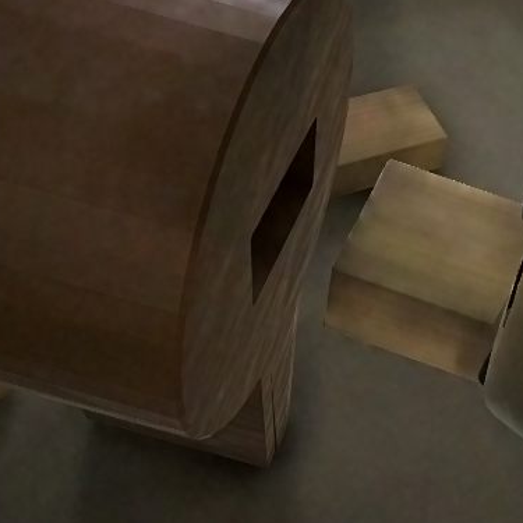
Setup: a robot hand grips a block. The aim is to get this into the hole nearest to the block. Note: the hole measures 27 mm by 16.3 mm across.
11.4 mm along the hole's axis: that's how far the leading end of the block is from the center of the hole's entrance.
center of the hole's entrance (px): (286, 208)
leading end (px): (356, 239)
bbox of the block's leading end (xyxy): [321, 156, 389, 328]
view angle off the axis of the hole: 77 degrees
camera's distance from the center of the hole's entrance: 11.3 cm
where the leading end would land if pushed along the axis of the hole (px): (286, 220)
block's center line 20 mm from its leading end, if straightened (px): (479, 273)

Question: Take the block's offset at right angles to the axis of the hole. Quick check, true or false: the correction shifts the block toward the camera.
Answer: True

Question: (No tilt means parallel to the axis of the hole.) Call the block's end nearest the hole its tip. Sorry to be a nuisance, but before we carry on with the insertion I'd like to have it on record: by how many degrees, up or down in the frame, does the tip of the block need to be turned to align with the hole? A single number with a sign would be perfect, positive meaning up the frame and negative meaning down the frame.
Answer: -4°

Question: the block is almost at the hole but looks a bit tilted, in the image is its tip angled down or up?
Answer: its tip is angled up.
